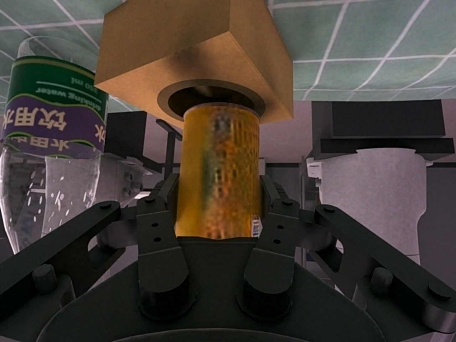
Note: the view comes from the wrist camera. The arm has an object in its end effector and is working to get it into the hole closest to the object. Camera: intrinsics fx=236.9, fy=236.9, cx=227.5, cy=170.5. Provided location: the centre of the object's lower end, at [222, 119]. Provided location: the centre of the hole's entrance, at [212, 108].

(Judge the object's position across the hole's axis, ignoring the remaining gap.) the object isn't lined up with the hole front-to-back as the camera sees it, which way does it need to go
forward, toward the camera
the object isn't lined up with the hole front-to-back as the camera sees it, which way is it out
back, away from the camera
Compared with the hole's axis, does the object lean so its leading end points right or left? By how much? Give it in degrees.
0°
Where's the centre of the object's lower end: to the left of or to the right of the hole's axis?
Right
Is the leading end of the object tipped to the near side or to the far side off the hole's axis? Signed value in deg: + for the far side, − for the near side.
0
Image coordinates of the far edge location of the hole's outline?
[212, 124]
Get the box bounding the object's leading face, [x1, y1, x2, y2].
[183, 101, 260, 132]
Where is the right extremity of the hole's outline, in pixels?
[254, 111]
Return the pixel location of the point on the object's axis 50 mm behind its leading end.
[219, 194]
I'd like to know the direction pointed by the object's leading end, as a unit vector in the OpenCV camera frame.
[0.03, -0.98, 0.18]
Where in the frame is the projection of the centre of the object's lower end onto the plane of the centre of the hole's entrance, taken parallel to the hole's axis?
[222, 115]
